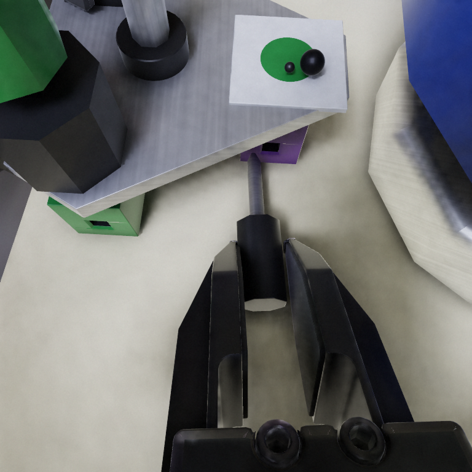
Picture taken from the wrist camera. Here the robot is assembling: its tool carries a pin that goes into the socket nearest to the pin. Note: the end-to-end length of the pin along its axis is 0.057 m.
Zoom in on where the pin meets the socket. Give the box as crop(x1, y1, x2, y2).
crop(200, 110, 320, 230)
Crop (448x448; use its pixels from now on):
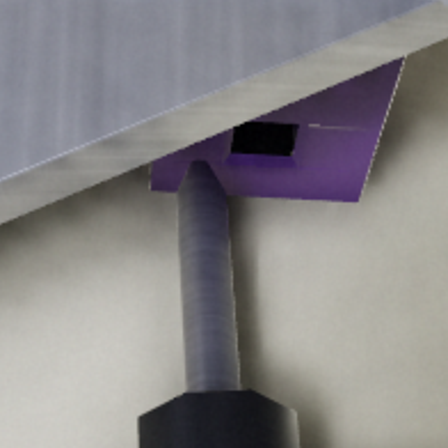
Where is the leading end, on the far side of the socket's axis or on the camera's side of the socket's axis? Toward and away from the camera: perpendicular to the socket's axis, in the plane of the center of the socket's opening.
Far side
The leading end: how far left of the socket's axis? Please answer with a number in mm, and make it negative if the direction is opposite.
6.4
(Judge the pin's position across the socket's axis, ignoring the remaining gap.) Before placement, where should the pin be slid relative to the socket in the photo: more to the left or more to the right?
It should be slid more to the right.
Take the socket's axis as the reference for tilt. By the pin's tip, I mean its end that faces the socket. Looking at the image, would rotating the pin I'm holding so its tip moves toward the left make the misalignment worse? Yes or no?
Yes
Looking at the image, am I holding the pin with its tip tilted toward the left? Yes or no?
Yes
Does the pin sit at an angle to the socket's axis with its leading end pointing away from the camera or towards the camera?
Away
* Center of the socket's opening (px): [264, 143]
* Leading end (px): [198, 163]
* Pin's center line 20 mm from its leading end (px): [209, 337]
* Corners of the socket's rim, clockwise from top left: [234, 123], [298, 126], [292, 162], [231, 159]
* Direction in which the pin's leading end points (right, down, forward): [-0.03, -0.90, 0.44]
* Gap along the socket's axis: 1.4 mm
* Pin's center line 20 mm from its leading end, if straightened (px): [189, 348]
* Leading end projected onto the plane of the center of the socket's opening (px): [199, 151]
